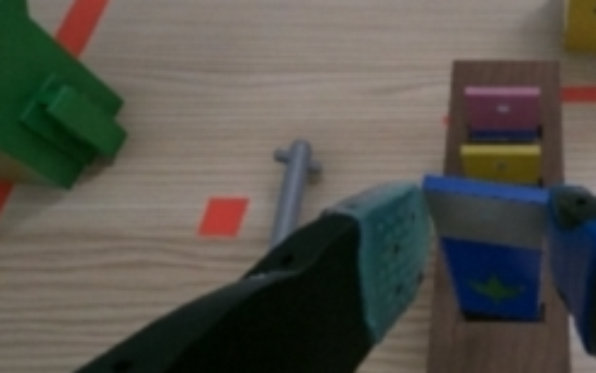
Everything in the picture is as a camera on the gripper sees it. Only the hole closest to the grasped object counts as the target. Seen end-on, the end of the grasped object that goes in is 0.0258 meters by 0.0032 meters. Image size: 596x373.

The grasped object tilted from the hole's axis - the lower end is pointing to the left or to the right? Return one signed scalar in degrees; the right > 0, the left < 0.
0
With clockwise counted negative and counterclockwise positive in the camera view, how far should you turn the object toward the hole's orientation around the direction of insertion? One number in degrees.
+8°
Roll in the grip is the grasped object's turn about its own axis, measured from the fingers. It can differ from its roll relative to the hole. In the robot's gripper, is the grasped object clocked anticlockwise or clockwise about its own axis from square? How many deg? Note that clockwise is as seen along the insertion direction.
8 degrees clockwise
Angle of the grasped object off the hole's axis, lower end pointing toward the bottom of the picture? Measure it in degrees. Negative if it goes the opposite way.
5
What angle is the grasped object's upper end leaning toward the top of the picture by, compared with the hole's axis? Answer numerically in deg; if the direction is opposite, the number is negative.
5
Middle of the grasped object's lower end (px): (499, 310)
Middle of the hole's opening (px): (500, 313)
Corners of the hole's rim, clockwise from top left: (457, 303), (543, 303), (543, 323), (456, 323)
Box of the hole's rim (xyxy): [456, 303, 543, 323]
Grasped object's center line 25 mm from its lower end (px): (496, 282)
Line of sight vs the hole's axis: 14 degrees
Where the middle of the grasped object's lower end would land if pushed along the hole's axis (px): (499, 312)
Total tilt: 5 degrees
